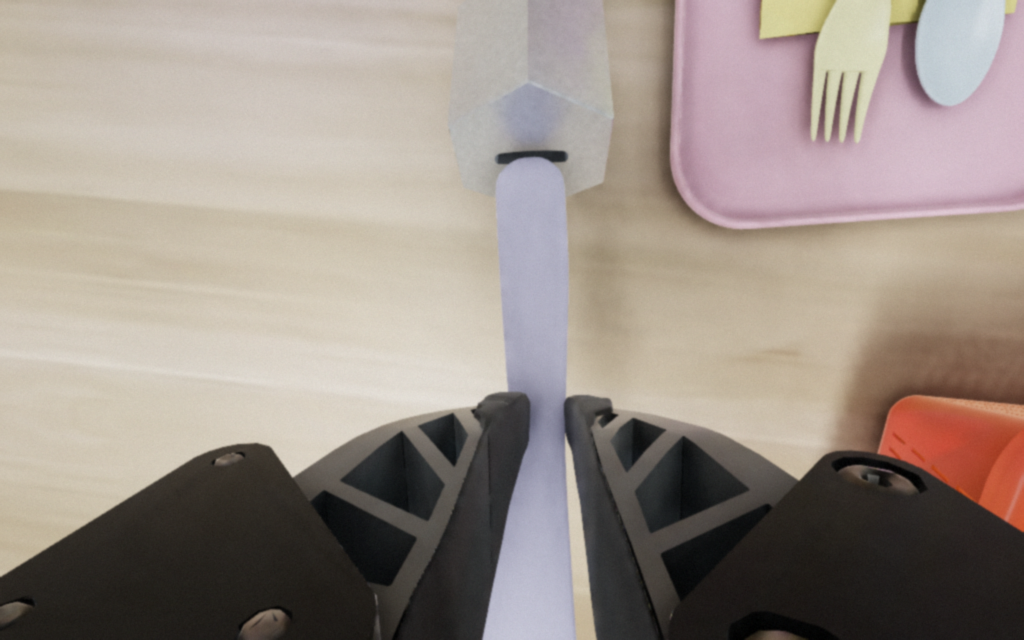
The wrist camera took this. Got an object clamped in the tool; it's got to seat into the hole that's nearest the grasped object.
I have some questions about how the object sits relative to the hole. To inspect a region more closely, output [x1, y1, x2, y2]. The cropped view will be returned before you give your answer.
[350, 90, 640, 380]
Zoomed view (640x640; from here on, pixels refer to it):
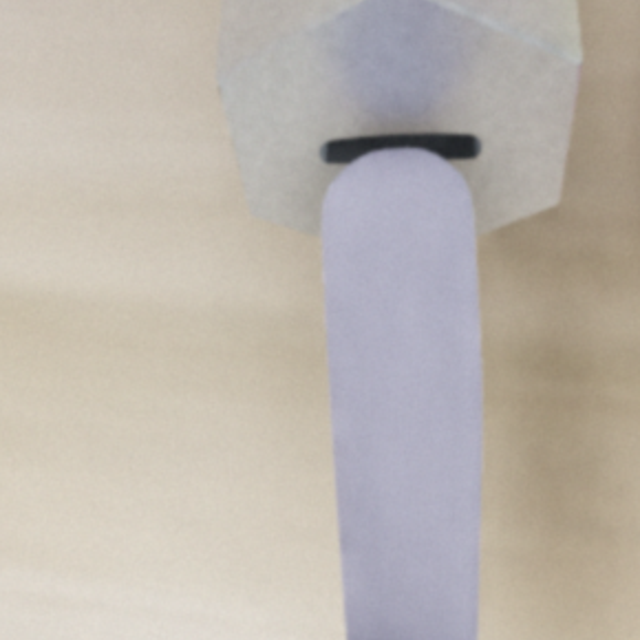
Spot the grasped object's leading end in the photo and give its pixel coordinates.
[398, 151]
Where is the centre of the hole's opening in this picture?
[400, 148]
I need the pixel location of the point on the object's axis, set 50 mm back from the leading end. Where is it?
[399, 493]
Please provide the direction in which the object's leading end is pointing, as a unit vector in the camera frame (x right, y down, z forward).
[0.01, -0.92, 0.39]
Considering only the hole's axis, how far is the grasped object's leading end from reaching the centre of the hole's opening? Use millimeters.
2.9 mm
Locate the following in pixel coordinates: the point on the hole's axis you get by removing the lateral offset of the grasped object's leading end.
[400, 164]
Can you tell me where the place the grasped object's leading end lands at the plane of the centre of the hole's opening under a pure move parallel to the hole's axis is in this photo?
[398, 134]
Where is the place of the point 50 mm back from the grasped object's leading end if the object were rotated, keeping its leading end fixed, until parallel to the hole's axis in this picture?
[399, 493]
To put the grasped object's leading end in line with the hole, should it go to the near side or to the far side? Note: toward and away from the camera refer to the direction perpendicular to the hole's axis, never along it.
far side
